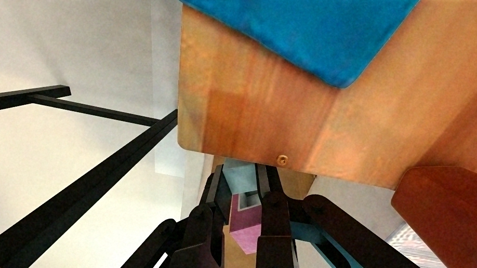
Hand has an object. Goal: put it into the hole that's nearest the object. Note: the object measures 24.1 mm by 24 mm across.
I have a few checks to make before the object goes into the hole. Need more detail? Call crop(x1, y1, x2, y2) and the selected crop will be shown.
crop(200, 140, 300, 240)
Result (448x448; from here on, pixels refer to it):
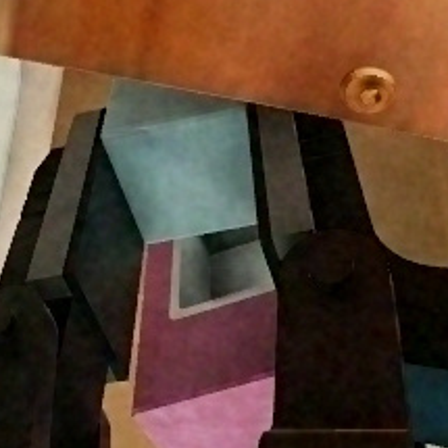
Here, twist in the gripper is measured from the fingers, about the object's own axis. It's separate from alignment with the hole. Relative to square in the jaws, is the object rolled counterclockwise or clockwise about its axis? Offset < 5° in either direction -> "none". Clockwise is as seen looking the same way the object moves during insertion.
none
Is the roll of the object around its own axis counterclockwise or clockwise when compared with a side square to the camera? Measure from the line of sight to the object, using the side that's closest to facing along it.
clockwise
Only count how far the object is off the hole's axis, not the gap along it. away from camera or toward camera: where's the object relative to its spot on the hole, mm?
toward camera, 7 mm
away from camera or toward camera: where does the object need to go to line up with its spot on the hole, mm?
away from camera, 7 mm
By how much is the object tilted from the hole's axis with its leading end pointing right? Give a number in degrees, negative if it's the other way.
-9
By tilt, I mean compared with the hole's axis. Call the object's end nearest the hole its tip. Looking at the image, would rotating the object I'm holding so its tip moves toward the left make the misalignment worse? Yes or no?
Yes
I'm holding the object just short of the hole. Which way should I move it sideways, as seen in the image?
Left.
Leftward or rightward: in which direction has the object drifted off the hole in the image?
Rightward
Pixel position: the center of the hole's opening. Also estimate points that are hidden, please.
(236, 238)
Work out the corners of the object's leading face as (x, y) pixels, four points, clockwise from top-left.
(154, 155), (271, 131), (282, 222), (144, 248)
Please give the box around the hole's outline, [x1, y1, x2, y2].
[178, 175, 303, 310]
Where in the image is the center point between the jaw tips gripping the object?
(193, 157)
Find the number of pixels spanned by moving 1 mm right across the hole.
5.0
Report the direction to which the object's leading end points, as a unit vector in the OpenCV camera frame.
[0.29, 0.88, 0.39]
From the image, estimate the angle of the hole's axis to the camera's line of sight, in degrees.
48°
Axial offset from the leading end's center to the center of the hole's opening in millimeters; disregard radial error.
20 mm
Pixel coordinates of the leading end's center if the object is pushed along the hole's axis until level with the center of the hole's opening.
(255, 258)
